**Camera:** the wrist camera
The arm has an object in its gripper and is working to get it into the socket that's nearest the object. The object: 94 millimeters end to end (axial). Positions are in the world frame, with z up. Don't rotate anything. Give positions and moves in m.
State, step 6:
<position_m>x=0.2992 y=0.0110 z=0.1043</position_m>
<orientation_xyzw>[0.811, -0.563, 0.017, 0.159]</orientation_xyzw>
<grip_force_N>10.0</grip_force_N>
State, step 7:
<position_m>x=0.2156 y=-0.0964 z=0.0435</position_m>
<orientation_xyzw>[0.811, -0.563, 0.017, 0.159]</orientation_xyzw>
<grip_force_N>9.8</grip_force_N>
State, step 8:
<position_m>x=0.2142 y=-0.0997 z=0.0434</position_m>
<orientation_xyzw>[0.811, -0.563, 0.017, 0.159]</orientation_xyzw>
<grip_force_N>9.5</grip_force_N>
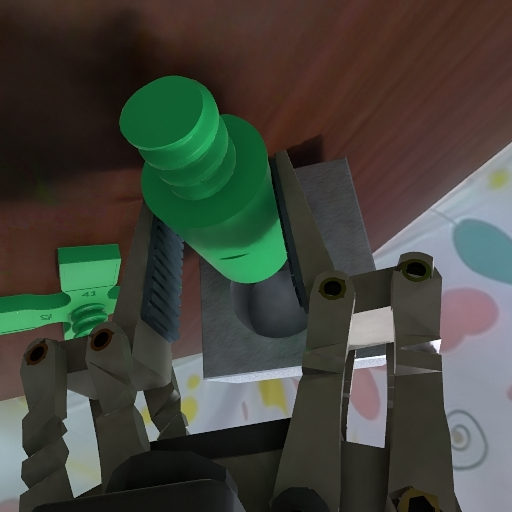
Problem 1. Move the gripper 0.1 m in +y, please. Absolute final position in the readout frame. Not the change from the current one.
x=0.2142 y=0.0003 z=0.0434
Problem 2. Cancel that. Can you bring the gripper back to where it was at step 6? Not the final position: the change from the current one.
x=0.0850 y=0.1107 z=0.0609
